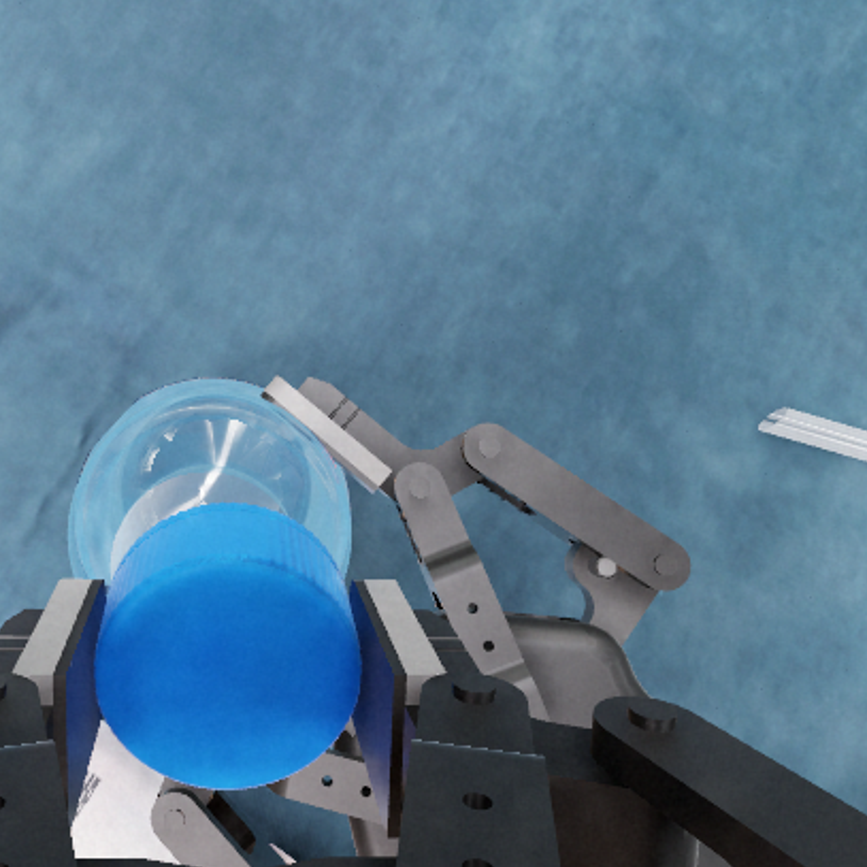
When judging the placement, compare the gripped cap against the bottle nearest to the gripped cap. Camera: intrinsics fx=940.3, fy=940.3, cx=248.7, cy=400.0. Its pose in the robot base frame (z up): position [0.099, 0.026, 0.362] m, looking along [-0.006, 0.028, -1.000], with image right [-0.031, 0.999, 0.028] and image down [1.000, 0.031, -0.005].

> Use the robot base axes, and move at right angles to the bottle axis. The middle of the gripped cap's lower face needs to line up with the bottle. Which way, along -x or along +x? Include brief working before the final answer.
Move right ≈ -3.8 mm, along [-0.03, 1.00, 0.00]
Move down in the image ≈ -6.5 mm, along [1.00, 0.03, 0.00]
x: -3.8 × -0.03 + -6.5 × 1.0 = -6.4 mm
=> -x
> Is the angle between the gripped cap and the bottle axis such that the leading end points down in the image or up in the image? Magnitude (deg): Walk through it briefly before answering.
Leading end at (227, 612)
20 mm back along its center line: (228, 681)
If it were straight, that would be at (228, 642)
The difference has a component of 40.0 px down in the image
At about 6.78 px/mm, that's 40.0 / 6.78 = 5.9 mm
Its rear end leans asin(5.9 / 20) = 17° that way, so its leading end points up in the image
=> 17° up
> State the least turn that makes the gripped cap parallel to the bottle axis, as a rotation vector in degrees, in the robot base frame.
[0, -17, 0]
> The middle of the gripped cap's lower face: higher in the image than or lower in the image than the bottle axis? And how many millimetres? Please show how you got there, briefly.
Leading end at (227, 612), bottle at (205, 567)
Gap along the axis ≈ 6.7 mm
Pushed straight on, it lands at (227, 604)
Its miss has a component of 36.9 px down in the image
Scale that way ≈ 5.7 px/mm
Offset = 36.9 / 5.7 = 6.5 mm
=> 6.5 mm lower
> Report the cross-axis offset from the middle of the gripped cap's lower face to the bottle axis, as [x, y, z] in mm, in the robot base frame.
[-6.4, -4.0, 0.0]
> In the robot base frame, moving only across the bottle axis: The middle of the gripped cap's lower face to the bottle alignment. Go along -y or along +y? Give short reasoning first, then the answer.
Move right ≈ -3.8 mm, along [-0.03, 1.00, 0.00]
Move down in the image ≈ -6.5 mm, along [1.00, 0.03, 0.00]
y: -3.8 × 1.0 + -6.5 × 0.03 = -4.0 mm
=> -y
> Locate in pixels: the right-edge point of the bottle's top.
(302, 567)
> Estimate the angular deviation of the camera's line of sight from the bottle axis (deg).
10
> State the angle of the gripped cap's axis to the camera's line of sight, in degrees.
30
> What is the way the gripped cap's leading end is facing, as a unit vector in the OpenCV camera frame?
[-0.02, -0.29, 0.96]
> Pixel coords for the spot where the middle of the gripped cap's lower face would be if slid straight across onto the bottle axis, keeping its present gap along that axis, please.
(205, 574)
